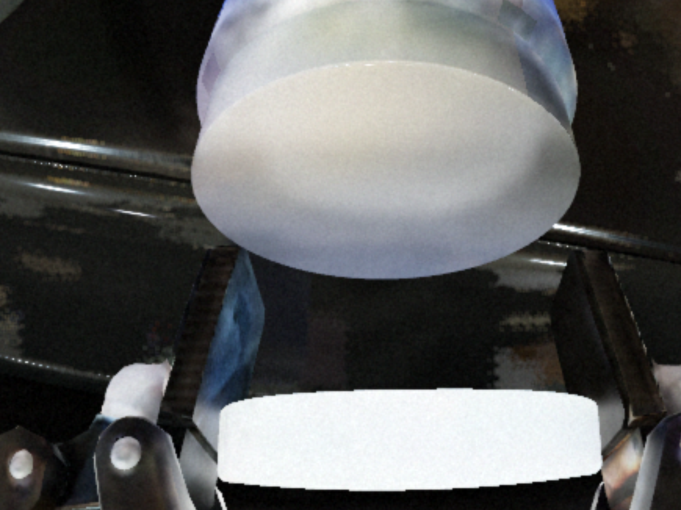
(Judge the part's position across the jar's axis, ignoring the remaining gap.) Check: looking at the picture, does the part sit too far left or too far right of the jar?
Too far right

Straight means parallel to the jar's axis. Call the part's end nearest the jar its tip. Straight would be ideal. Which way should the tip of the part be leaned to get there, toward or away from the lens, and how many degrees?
Toward the lens, 4°

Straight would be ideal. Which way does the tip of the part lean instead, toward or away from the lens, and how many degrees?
Away from the lens, 4°

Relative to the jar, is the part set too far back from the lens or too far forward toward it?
Too far back from the lens, 25.4 mm.

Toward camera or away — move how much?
25.4 mm toward the camera.

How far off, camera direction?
25.4 mm too far from the camera.
